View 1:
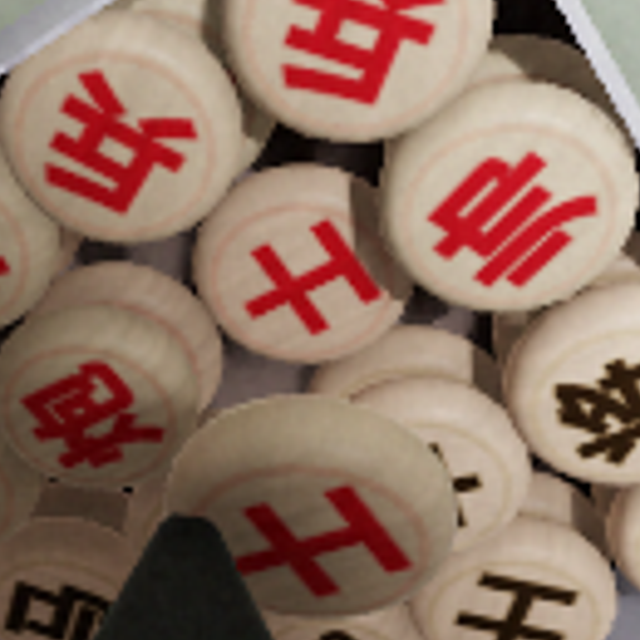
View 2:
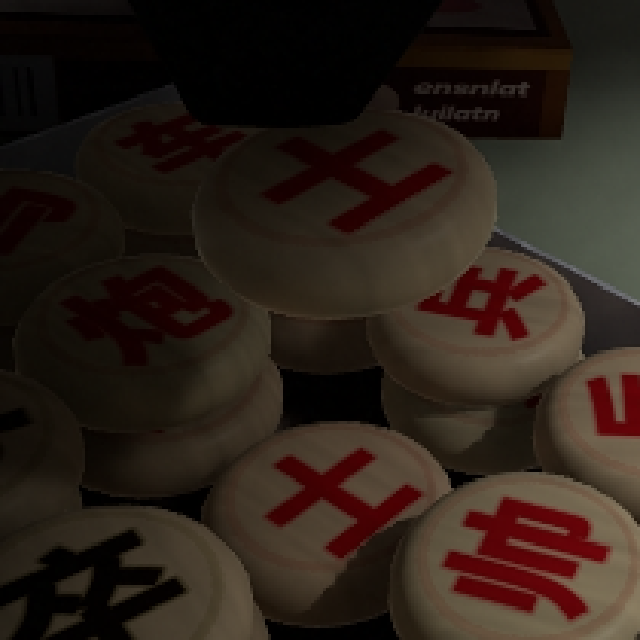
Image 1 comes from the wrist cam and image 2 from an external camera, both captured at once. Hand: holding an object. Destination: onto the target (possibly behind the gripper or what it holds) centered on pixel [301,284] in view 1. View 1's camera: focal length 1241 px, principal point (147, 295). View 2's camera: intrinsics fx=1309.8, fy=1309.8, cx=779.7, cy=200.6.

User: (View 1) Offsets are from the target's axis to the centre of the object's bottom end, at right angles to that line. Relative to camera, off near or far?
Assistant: Near
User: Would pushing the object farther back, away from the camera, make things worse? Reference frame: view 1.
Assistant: No
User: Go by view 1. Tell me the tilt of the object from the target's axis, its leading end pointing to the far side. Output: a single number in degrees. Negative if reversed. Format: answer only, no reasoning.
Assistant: -7.7
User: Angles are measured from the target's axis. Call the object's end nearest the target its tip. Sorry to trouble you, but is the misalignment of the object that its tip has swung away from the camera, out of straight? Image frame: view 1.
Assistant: No
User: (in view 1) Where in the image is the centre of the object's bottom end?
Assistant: (310, 478)
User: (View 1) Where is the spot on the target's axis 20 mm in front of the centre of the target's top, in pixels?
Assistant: (292, 386)
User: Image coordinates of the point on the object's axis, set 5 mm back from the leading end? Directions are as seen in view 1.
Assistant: (307, 520)
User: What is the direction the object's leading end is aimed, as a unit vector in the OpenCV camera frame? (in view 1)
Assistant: [0.14, -0.66, 0.74]
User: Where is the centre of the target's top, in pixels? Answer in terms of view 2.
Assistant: (333, 492)
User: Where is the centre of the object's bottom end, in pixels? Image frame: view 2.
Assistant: (354, 241)
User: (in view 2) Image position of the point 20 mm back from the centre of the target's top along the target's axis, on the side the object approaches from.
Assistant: (336, 350)
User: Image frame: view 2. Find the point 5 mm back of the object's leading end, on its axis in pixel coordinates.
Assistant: (348, 198)
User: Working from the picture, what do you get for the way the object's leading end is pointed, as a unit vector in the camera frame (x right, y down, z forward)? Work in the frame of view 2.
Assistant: [-0.08, 0.81, 0.58]
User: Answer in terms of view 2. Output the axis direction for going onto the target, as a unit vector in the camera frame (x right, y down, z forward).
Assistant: [-0.20, 0.83, 0.52]
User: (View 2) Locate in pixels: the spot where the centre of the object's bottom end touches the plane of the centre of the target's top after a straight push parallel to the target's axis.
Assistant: (345, 506)
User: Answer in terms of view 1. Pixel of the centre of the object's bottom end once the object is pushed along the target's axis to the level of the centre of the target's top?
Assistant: (322, 279)
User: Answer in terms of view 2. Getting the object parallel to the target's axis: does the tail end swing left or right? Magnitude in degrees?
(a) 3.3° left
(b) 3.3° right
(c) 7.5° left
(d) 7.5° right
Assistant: d
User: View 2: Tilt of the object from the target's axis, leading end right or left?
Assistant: Right
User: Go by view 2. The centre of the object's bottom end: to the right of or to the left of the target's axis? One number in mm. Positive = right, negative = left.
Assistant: 1
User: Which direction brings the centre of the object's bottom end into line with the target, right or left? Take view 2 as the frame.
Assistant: Left
